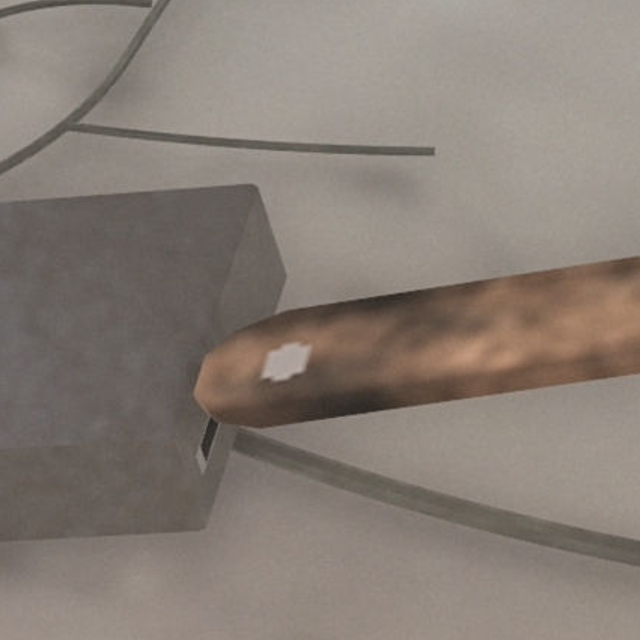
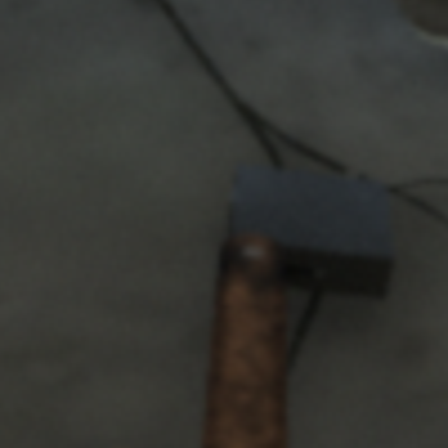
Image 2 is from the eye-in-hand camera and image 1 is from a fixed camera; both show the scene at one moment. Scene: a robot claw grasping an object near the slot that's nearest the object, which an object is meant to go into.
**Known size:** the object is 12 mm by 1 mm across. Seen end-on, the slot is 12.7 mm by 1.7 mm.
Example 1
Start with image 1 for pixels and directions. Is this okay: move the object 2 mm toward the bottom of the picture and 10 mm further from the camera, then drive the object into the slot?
No. Tilt the object's rear end 4° toward the bottom of the picture and 5° further from the camera, pivoting on its leading end. Twist it 2° clockwise, as seen from its rear end. Then make that move, and guide it straight in.
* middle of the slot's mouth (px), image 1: x=220, y=400
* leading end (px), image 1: x=201, y=379
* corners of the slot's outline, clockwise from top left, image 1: x=235, y=339, x=241, y=355, x=206, y=462, x=200, y=446
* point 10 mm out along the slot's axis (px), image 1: x=342, y=393
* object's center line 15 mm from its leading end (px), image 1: x=382, y=352
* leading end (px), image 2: x=254, y=236
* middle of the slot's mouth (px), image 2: x=283, y=269
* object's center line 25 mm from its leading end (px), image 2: x=250, y=302
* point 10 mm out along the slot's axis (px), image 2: x=282, y=299
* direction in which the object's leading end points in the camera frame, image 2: [-0.15, -0.38, 0.91]
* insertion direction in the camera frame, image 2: [-0.13, -0.48, 0.87]
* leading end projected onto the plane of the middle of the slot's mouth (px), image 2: x=254, y=231
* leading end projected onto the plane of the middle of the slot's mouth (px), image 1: x=176, y=381
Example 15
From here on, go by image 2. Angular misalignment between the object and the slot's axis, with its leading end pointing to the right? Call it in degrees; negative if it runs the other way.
0
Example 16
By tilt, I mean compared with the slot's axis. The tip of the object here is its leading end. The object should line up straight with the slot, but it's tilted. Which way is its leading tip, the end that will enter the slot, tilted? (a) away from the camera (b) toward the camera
a
